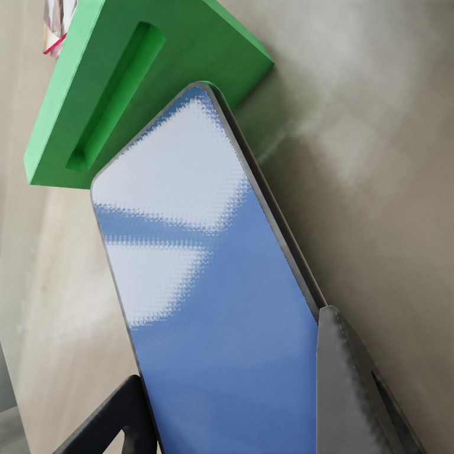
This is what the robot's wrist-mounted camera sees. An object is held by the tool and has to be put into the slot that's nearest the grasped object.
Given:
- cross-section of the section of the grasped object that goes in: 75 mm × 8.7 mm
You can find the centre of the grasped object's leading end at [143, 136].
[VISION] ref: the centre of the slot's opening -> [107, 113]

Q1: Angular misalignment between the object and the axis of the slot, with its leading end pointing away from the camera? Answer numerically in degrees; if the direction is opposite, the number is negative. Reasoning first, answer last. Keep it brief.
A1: Leading end at [143, 136]
50 mm back along its center line: [183, 246]
If it were straight, that would be at [184, 244]
The difference has a component of 1.8 px farther from the camera
At about 0.85 px/mm, that's 1.8 / 0.85 = 2.1 mm
Its tail end leans asin(2.1 / 50) = 2° that way, so its leading end points closer to the camera
So: -2

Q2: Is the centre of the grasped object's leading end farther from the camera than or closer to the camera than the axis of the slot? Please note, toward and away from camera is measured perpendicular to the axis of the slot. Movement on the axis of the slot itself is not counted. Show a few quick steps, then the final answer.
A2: Leading end at [143, 136], slot at [107, 113]
Gap along the axis ≈ 13.6 mm
Pushed straight in, it lands at [133, 112]
Its miss has a component of 5.1 px farther from the camera
Scale that way ≈ 1.93 px/mm
Offset = 5.1 / 1.93 = 2.6 mm
So: farther

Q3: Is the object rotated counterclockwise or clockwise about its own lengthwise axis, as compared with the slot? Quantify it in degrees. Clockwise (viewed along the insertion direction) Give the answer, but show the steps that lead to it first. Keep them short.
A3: Across its leading end, its midline runs from [97, 179] to [201, 80]
Matched to the slot, that would run from [109, 181] to [190, 72]
So it's rolled about 10° clockwise
So: 10° clockwise
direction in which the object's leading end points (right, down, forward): [-0.38, -0.89, 0.27]
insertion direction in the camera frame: [-0.39, -0.87, 0.30]
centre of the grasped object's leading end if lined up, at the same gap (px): [116, 138]
